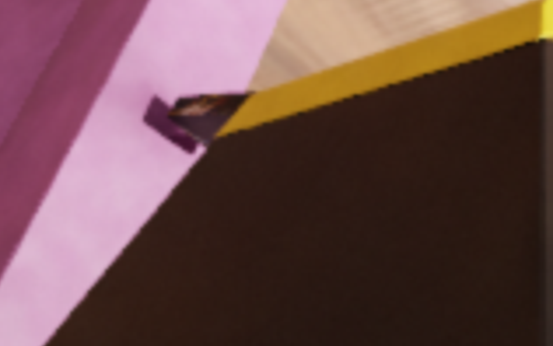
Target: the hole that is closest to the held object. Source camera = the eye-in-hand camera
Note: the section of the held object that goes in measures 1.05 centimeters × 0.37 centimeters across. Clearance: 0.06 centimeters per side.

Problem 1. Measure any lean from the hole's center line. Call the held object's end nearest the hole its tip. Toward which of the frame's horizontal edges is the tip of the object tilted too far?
Toward the top edge
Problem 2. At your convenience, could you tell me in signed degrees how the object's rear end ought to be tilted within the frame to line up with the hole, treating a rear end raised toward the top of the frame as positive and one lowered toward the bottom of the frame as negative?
+5°
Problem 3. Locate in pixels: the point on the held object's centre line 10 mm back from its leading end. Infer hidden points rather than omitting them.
[217, 125]
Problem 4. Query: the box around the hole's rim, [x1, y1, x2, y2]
[140, 94, 205, 157]
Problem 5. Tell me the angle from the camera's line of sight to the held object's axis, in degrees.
23
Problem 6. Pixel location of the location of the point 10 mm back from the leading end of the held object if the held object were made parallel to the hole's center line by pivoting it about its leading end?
[228, 117]
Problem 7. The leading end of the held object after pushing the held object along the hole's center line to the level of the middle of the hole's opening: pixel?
[176, 124]
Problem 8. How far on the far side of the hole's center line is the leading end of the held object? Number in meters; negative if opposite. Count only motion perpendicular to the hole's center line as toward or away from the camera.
0.0006
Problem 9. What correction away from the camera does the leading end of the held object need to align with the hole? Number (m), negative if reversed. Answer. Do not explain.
-0.0006
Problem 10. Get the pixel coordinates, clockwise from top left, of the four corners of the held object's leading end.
[178, 96], [218, 130], [205, 148], [164, 114]
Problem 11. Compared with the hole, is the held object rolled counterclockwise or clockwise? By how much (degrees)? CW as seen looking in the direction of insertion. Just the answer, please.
6° clockwise
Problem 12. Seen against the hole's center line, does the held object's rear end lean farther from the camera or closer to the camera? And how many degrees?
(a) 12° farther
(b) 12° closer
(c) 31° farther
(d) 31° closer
b
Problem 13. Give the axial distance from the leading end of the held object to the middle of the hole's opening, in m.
0.0044
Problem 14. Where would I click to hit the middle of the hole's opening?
[173, 125]
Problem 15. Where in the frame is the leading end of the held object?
[191, 122]
